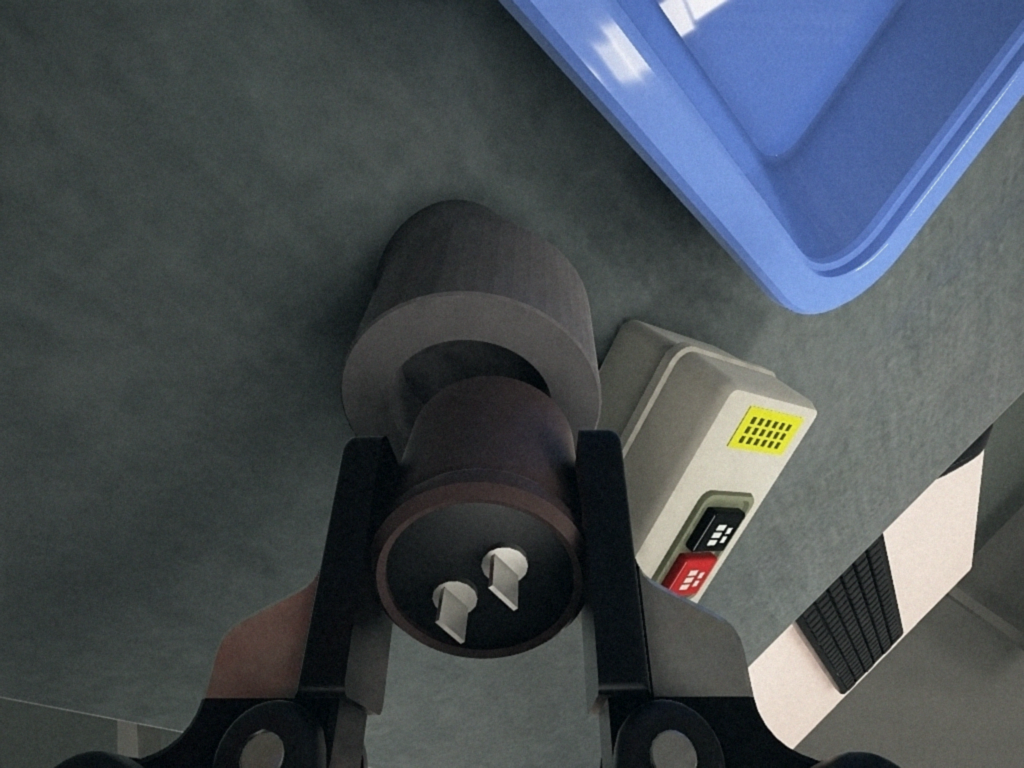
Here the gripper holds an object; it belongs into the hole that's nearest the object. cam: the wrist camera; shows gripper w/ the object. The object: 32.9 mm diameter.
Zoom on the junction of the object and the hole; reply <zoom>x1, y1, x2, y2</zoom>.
<zoom>210, 220, 740, 750</zoom>
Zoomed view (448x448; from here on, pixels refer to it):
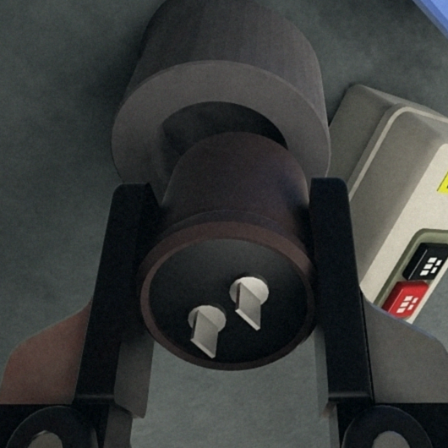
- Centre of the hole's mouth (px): (220, 159)
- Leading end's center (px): (238, 191)
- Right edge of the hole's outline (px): (288, 166)
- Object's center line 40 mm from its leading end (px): (227, 311)
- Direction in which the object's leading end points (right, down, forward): [0.02, -0.41, 0.91]
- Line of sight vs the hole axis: 40°
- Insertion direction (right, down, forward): [0.03, -0.61, 0.79]
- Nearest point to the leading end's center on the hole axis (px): (217, 179)
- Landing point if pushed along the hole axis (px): (240, 171)
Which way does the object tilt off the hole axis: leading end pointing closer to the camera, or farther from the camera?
Farther
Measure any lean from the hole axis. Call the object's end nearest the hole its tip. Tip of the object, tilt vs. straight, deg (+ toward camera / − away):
-13°
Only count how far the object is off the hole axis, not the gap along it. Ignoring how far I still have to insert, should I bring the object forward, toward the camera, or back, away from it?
I should bring it forward.
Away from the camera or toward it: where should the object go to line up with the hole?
Toward it
